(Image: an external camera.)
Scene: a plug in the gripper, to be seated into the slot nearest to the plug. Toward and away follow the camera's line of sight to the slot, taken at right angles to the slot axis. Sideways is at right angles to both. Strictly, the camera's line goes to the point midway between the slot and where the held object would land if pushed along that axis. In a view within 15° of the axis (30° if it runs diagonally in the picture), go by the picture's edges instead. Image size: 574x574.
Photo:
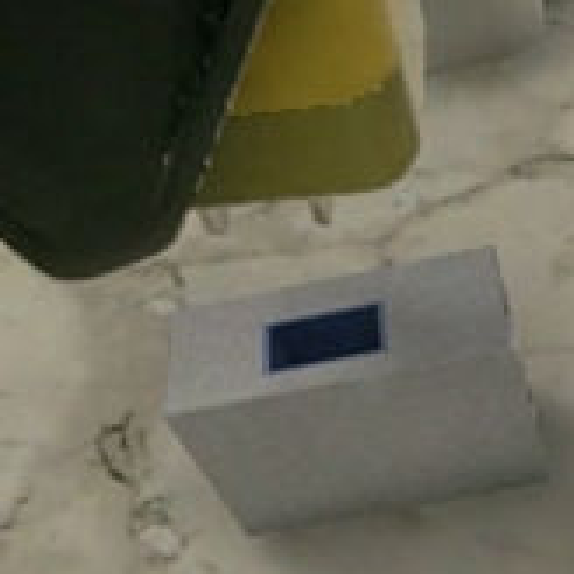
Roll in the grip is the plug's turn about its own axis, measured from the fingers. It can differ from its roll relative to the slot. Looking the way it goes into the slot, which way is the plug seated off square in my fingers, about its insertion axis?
Clockwise
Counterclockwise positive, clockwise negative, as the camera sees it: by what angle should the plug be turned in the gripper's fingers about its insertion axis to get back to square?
9°
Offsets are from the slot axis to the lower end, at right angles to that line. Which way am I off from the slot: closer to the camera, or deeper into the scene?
Closer to the camera.
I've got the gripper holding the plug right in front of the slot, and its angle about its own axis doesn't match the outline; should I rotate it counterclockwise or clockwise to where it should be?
Rotate it 8° counterclockwise.
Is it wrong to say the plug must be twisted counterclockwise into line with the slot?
No
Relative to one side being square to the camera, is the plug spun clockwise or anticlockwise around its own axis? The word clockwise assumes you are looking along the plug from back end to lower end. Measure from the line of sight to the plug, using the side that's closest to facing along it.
Clockwise
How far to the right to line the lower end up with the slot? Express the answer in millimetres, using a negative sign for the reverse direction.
-1
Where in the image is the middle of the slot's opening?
(324, 337)
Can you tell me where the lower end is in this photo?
(275, 218)
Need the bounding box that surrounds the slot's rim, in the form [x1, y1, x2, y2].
[268, 303, 382, 372]
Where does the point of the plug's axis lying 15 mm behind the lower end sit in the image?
(237, 130)
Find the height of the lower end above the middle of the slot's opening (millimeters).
27 mm
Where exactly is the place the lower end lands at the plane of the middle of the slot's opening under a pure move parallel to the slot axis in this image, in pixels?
(333, 345)
